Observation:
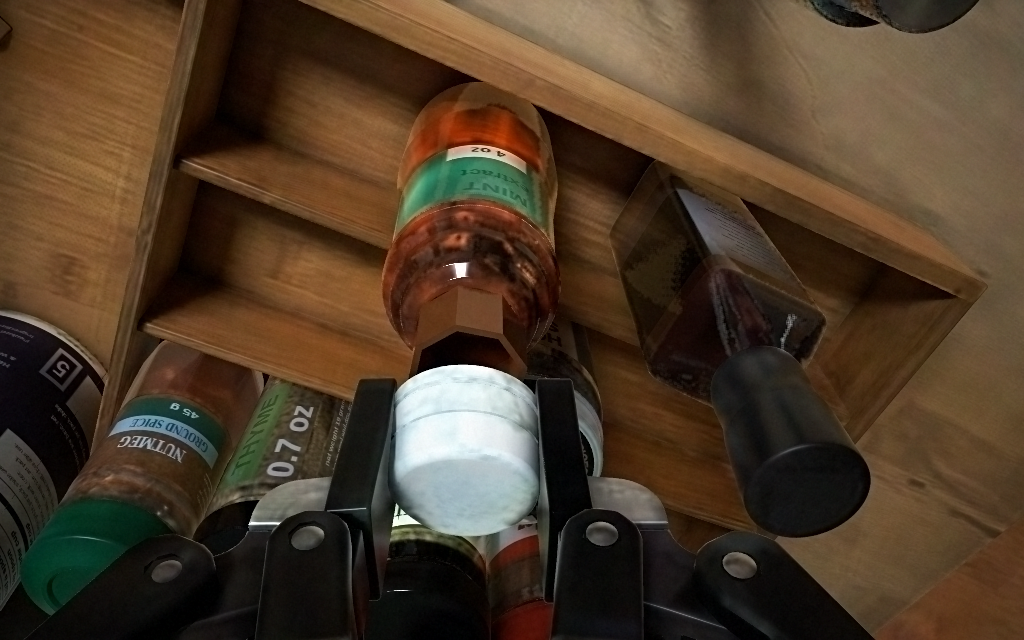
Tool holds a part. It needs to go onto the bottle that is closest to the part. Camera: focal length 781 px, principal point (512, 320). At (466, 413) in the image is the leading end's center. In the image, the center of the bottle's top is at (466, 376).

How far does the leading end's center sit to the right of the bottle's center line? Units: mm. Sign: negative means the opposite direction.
+0.2
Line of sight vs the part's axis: 50°
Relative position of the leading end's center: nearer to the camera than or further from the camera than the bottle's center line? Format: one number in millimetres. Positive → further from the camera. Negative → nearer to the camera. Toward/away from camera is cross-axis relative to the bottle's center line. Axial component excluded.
+4.0
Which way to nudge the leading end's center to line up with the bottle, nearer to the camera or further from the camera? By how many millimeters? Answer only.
4.0 mm nearer
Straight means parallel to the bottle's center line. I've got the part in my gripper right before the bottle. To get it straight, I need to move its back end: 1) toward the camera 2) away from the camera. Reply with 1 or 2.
1
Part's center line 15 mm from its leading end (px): (464, 476)
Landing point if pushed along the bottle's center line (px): (467, 392)
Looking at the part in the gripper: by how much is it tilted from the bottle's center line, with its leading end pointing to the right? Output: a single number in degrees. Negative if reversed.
-1
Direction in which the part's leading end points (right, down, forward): [-0.02, -0.69, 0.73]
